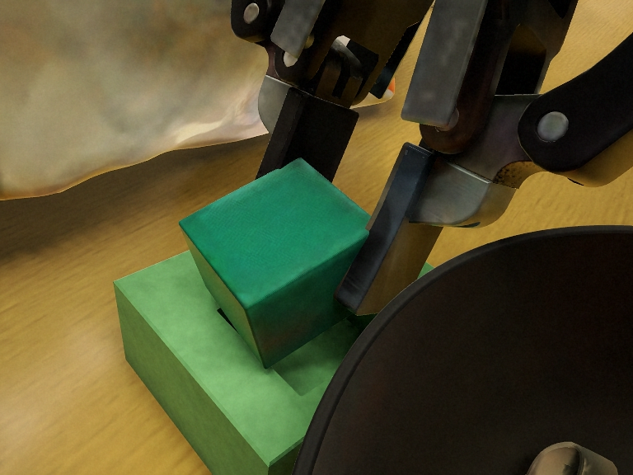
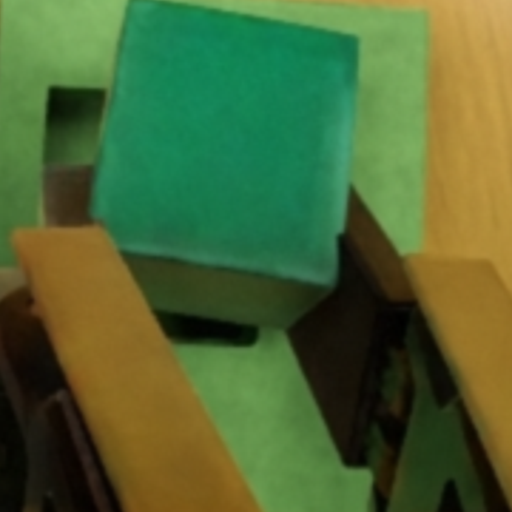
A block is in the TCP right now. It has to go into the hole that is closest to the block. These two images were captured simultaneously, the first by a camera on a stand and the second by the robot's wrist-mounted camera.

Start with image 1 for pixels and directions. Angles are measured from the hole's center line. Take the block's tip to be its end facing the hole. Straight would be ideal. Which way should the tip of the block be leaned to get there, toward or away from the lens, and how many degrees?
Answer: Toward the lens, 11°

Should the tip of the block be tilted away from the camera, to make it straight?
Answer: No

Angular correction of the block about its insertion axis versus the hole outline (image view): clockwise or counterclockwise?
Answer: counterclockwise

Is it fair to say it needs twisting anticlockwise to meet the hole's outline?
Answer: Yes

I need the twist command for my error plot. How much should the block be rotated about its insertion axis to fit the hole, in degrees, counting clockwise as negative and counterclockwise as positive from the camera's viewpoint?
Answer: 7°

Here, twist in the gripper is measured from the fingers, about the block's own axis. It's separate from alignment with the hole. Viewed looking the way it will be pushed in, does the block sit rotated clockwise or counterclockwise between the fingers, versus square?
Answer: clockwise

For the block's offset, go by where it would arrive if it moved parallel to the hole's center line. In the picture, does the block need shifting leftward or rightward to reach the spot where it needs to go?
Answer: It needs shifting rightward.

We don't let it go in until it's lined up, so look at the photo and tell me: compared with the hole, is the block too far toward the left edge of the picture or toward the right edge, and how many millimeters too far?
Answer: Toward the left edge, 6.0 mm

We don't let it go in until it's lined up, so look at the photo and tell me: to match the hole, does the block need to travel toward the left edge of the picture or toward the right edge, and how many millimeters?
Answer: Toward the right edge, 6.0 mm

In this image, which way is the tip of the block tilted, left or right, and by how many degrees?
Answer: Right, 11 degrees

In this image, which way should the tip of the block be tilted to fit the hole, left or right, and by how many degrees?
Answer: Left, 11 degrees

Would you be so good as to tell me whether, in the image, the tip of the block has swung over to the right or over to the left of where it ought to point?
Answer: It has swung 11° over to the right.

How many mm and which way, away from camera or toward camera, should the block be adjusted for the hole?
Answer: 1.5 mm toward the camera.

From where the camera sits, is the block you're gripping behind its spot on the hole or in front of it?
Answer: Behind
